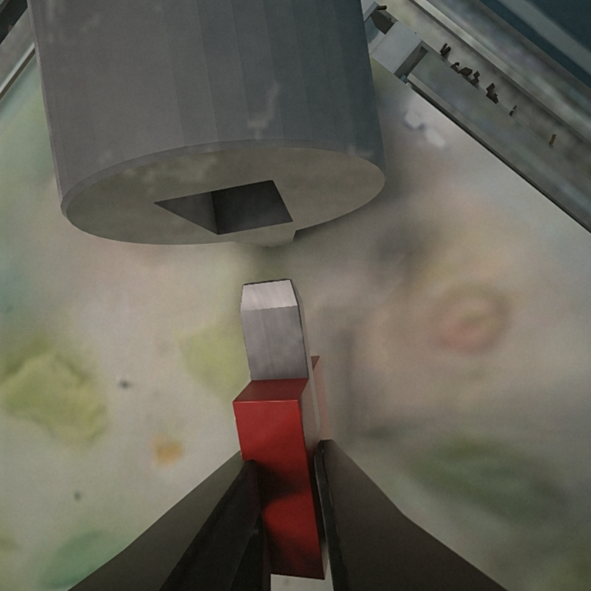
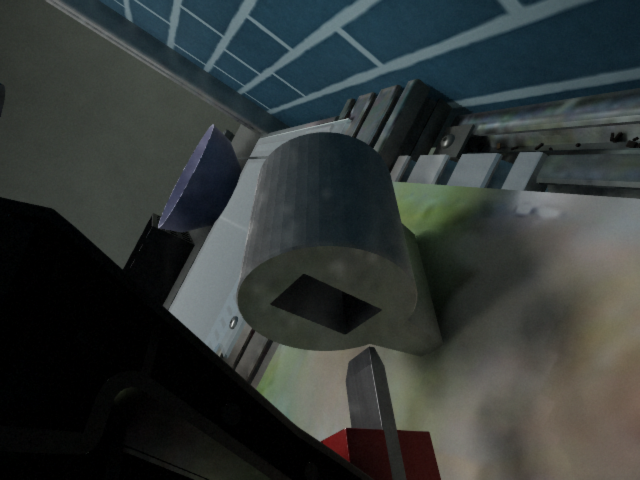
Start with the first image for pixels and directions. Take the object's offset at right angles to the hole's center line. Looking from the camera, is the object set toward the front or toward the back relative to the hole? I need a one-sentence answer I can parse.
It is set toward the back.
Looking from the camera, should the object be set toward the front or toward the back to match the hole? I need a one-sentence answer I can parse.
It should be set toward the front.
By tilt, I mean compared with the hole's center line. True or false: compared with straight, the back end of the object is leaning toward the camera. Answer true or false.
false
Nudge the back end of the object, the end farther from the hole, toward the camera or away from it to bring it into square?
Toward the camera
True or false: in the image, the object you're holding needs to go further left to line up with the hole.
True
